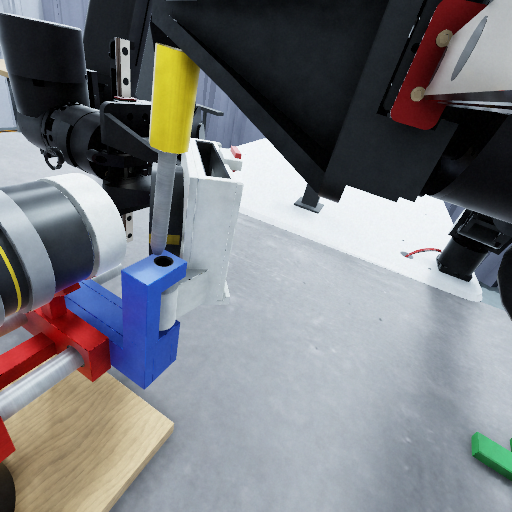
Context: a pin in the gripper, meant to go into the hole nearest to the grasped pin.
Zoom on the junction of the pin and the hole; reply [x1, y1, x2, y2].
[120, 180, 220, 280]
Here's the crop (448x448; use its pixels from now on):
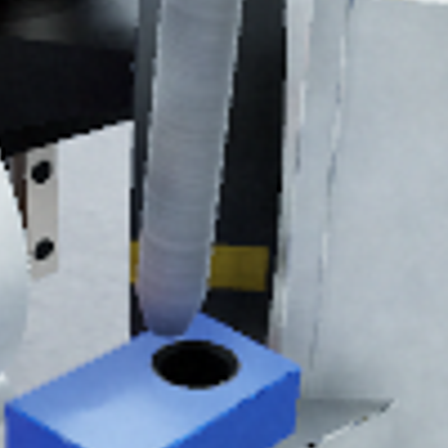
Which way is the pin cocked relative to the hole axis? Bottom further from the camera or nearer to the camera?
further
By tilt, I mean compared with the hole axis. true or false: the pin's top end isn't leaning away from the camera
true
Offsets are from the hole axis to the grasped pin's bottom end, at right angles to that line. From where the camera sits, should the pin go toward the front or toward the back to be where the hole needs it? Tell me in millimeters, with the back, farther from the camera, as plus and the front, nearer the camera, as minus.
-3 mm
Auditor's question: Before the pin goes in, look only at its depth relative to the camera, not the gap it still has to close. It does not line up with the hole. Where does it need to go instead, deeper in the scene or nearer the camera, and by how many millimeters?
Nearer the camera, 3 mm
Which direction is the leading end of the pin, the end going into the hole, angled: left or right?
left
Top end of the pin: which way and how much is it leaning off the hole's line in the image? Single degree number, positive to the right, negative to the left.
3°
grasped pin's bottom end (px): (167,329)
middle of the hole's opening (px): (196,364)
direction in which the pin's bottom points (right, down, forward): [-0.27, 0.80, 0.53]
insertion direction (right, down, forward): [-0.21, 0.83, 0.52]
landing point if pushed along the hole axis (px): (166,349)
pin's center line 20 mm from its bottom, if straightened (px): (173,161)
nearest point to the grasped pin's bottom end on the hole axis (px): (197,343)
